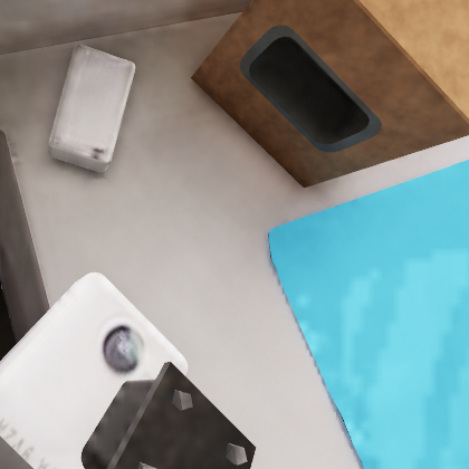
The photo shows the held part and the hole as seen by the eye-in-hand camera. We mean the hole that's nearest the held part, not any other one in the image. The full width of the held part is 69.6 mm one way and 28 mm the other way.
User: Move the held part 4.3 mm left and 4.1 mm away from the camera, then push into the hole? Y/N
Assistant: No. Tilt the held part's back end 18 degrees away from the camera, pivoting on its leading end. Then make that move, and slide it straight in.

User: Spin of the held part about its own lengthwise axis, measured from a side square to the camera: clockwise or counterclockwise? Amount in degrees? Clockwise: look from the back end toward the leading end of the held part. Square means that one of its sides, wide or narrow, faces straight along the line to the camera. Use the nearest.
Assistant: Clockwise, 19 degrees

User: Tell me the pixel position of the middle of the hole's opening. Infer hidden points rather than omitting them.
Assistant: x=305, y=95

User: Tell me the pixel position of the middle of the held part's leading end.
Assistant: x=135, y=317

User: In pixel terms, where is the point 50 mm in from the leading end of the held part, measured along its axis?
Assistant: x=73, y=394

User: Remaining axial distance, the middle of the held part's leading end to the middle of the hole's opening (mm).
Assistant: 161.3 mm

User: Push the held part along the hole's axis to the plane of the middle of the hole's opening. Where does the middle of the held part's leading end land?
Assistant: x=317, y=92
